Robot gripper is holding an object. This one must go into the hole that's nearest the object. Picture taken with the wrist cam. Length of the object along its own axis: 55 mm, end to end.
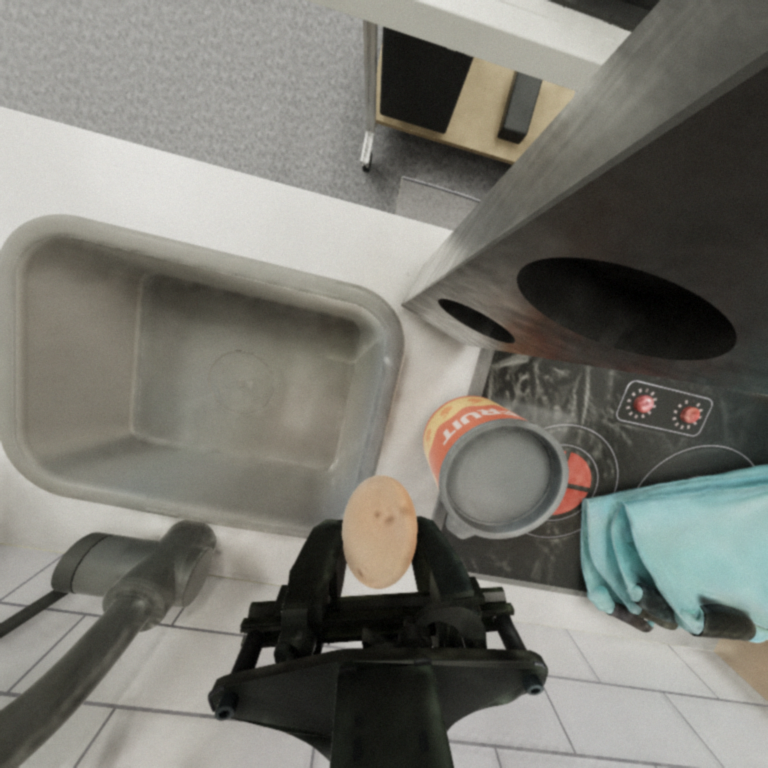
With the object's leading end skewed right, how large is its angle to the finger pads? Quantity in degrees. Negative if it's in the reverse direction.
2
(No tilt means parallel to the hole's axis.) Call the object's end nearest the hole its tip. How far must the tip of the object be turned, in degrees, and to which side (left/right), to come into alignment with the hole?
27 degrees, right
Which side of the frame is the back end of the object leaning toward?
Right
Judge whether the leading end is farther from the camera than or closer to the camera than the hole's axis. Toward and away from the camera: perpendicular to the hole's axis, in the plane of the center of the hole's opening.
farther
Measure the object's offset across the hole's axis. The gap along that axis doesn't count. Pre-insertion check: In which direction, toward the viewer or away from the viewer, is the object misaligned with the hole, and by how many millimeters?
Away from the viewer, 12.4 mm
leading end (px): (381, 477)
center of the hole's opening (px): (475, 321)
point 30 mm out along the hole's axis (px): (434, 387)
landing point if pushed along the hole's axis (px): (474, 328)
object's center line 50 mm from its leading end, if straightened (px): (332, 557)
